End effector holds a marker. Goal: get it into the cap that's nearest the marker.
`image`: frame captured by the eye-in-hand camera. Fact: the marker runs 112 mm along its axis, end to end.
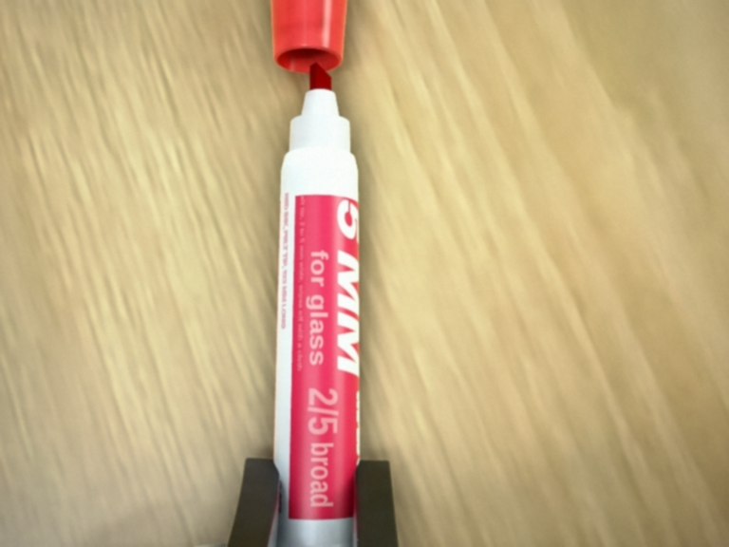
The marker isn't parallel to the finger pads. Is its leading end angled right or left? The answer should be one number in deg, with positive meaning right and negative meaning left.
-1
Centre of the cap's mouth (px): (307, 60)
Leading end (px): (317, 65)
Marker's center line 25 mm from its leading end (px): (316, 176)
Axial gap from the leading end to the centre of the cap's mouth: 1.1 mm
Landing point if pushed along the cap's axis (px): (317, 60)
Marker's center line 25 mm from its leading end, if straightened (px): (316, 176)
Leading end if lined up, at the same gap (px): (307, 65)
